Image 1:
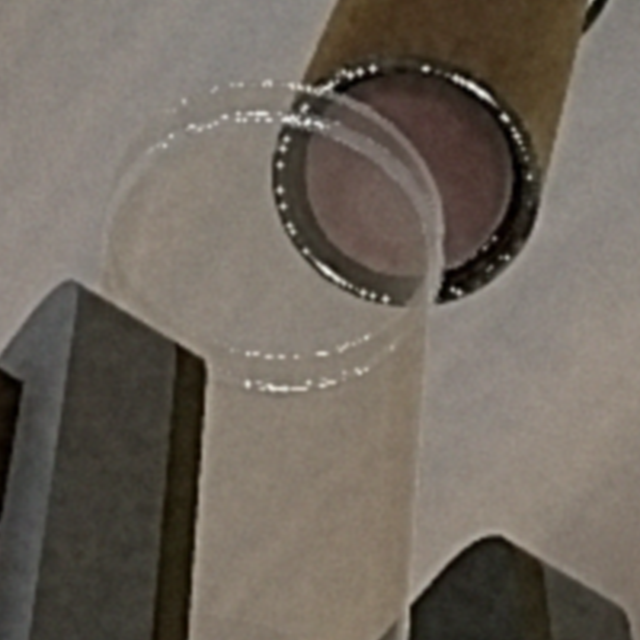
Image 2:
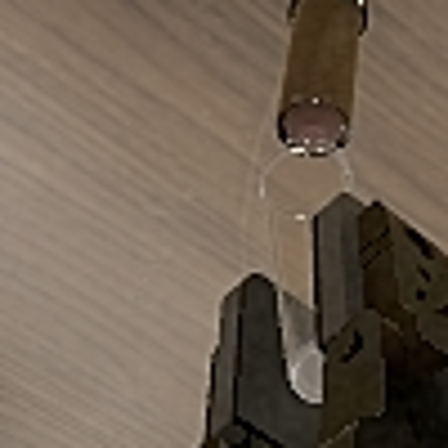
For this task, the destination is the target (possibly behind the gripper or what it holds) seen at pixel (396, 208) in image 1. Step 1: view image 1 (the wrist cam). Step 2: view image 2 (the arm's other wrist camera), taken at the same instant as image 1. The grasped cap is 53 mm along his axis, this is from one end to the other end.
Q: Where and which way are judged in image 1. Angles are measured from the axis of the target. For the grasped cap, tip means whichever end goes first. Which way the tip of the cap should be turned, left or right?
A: It should be turned to the right.

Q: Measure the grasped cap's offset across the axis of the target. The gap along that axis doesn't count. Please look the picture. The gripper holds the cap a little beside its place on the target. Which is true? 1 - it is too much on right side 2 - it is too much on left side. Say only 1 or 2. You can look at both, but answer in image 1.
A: 2

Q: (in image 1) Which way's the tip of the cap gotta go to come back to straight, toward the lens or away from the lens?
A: Away

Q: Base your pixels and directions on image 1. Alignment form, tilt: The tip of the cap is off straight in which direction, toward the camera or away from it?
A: The tip is off straight by 9.0° toward the camera.

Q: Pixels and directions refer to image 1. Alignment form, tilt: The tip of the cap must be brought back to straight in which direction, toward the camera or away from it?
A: The tip must be brought back 9.0° away from the camera.
